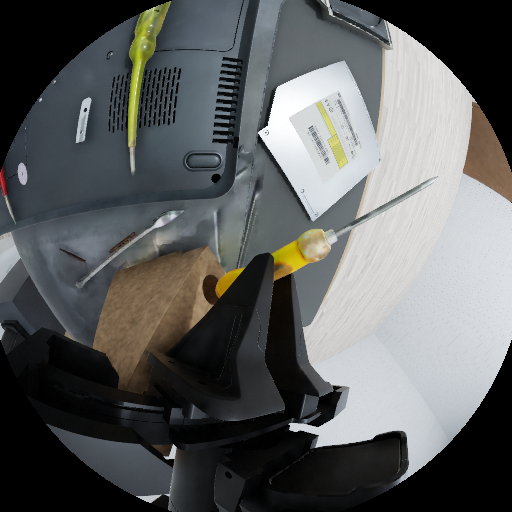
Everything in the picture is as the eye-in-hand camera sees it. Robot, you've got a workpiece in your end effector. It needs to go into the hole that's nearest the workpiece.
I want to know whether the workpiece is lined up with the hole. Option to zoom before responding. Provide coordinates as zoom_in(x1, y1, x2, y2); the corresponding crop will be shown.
zoom_in(180, 210, 320, 350)
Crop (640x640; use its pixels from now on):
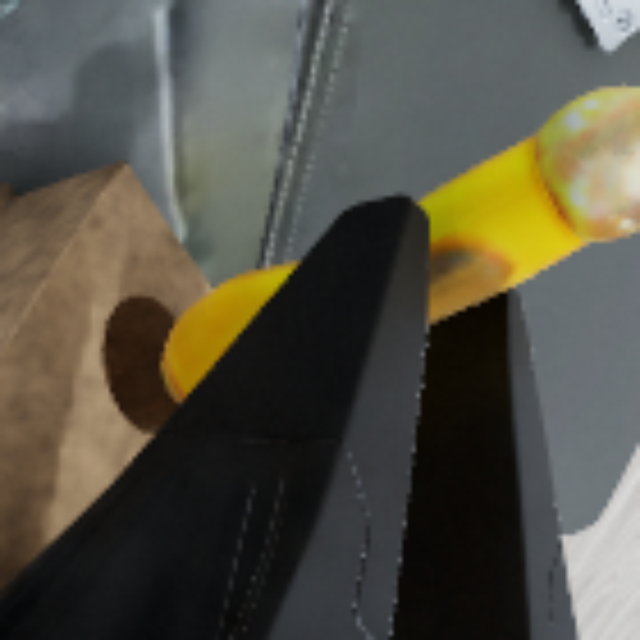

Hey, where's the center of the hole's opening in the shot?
[150, 363]

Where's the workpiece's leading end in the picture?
[189, 378]

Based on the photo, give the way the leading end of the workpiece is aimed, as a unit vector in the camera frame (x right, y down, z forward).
[-0.77, 0.44, 0.47]

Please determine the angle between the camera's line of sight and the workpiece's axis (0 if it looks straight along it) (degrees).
47 degrees

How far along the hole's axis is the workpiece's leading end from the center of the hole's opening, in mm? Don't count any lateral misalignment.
6.9 mm

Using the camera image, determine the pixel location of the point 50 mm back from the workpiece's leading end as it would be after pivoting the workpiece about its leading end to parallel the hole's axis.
[495, 328]

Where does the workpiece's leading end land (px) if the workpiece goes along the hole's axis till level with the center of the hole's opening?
[156, 383]

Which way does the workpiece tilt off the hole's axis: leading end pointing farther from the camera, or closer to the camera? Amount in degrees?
farther, 7 degrees

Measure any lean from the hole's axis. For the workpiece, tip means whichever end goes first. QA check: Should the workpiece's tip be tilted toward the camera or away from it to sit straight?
The tip should be tilted 7° toward the camera.

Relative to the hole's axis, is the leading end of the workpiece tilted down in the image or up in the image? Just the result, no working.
down

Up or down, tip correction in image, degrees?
Up 13°

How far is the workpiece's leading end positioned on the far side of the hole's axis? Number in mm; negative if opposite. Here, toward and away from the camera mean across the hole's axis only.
0.6

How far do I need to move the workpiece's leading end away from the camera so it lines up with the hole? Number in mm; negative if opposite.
-0.6

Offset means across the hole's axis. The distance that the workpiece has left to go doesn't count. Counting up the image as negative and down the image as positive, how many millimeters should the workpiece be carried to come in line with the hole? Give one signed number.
-3.2 mm
